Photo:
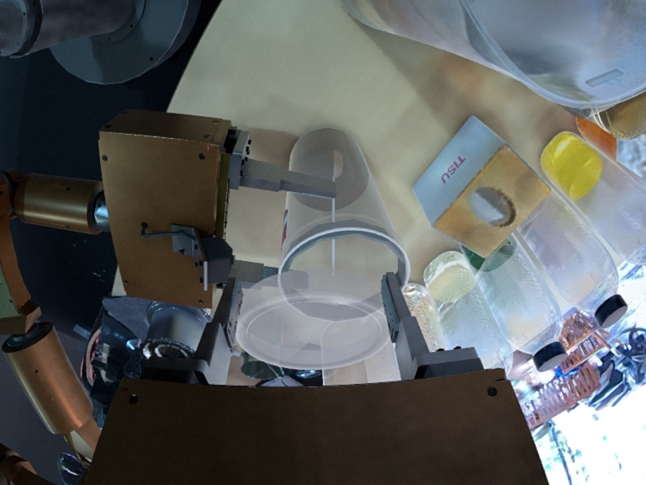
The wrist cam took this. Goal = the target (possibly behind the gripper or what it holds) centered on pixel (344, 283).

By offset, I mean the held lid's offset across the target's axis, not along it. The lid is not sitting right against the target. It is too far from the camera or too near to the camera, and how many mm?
Too near to the camera, by 1.9 mm.
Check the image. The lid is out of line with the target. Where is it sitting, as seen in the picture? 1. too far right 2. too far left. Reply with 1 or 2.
2
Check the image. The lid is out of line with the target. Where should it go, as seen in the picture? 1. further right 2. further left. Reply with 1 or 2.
1
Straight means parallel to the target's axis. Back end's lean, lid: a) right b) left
b
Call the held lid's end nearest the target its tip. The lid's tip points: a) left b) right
b
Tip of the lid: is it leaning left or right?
Right.
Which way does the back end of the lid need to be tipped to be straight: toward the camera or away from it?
The back end needs to be tipped toward the camera.
